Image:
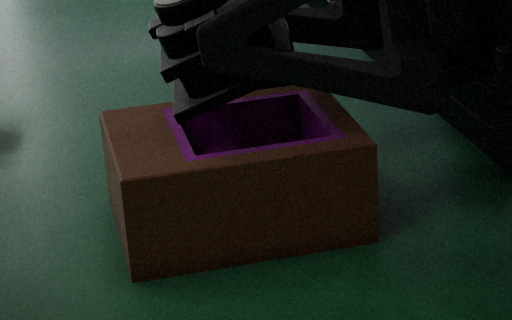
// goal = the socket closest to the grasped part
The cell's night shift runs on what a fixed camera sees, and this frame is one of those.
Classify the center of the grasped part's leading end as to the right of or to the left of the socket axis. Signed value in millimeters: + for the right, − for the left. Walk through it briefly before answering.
Leading end at (235, 73), socket at (250, 122)
Gap along the axis ≈ 17.7 mm
Pushed straight in, it lands at (238, 121)
Its miss has a component of 11.2 px to the left
Scale that way ≈ 2.87 px/mm
Offset = 11.2 / 2.87 = 3.9 mm
So: -3.9
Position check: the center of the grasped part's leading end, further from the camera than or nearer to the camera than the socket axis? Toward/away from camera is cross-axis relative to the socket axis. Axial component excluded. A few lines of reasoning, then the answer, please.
Leading end at (235, 73), socket at (250, 122)
Gap along the axis ≈ 17.7 mm
Pushed straight in, it lands at (238, 121)
Its miss has a component of 2.1 px further from the camera
Scale that way ≈ 1.04 px/mm
Offset = 2.1 / 1.04 = 2.0 mm
So: Further
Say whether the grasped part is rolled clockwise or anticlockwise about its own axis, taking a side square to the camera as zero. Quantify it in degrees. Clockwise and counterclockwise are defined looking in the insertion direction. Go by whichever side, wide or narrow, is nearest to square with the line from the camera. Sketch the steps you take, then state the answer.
Across its leading end, its midline runs from (177, 99) to (294, 47)
Square to the camera, that would run from (178, 102) to (292, 44)
So it's rolled about 8° clockwise
So: Clockwise, 8°
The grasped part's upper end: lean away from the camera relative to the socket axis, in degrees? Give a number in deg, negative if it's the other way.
-5
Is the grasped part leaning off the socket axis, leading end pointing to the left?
No
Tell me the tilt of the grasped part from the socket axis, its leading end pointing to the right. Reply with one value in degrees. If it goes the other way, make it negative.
21
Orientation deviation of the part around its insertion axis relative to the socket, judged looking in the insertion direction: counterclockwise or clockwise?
clockwise
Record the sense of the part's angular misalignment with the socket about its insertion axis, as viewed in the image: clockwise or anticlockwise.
clockwise
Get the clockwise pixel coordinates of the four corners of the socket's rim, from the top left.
(173, 111), (298, 94), (332, 135), (195, 155)
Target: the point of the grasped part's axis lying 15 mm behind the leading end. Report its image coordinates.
(216, 36)
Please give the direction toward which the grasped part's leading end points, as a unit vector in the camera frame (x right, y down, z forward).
[0.41, 0.79, 0.45]
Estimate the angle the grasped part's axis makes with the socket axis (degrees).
22°
